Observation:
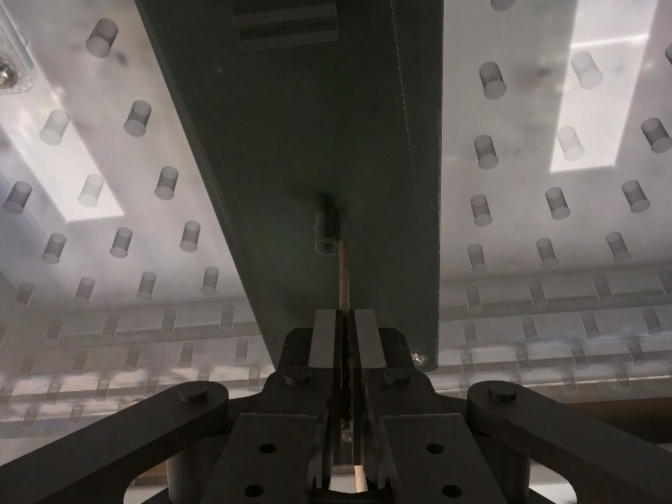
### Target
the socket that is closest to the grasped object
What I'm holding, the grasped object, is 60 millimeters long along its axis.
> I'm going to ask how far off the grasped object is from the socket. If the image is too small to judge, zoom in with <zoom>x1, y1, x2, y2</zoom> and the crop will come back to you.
<zoom>300, 210, 420, 330</zoom>
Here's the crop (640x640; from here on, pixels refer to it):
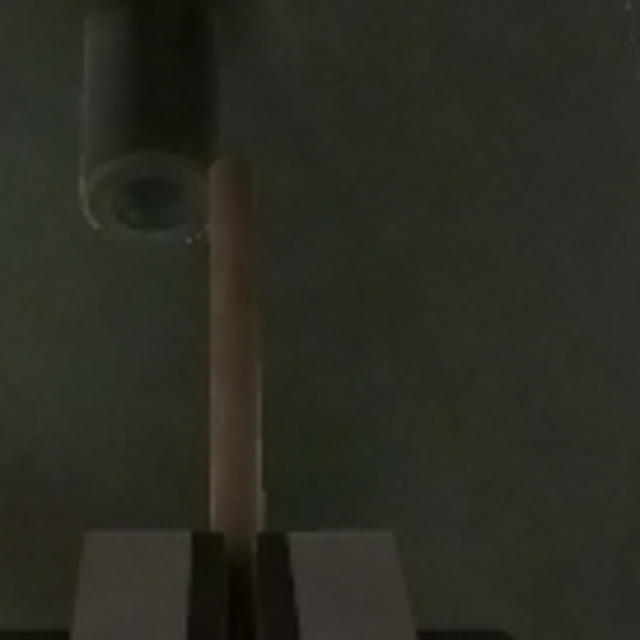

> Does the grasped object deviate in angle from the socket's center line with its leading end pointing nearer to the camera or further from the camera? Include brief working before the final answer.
If it were straight, the grasped object would be seen about 47° from end-on
It's seen about 41° from end-on
Its rear end leans 47 - 41 = 6° nearer to the camera, so its leading end points further from the camera
Final answer: Further

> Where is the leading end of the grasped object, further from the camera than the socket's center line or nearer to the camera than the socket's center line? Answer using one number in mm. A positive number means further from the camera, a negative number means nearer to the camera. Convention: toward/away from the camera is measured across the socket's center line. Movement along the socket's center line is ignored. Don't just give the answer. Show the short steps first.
Leading end at [231, 170], socket at [152, 204]
Gap along the axis ≈ 1.5 mm
Pushed straight in, it lands at [231, 150]
Its miss has a component of 53.7 px nearer to the camera
Scale that way ≈ 12.14 px/mm
Offset = 53.7 / 12.14 = 4.4 mm
Final answer: -4.4

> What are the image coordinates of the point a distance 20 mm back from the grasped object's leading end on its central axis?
[235, 430]

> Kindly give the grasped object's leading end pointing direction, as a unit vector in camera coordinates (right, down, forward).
[0.00, -0.66, 0.75]

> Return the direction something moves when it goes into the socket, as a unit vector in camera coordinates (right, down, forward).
[-0.01, -0.75, 0.66]

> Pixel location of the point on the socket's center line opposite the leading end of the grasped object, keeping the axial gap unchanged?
[152, 224]
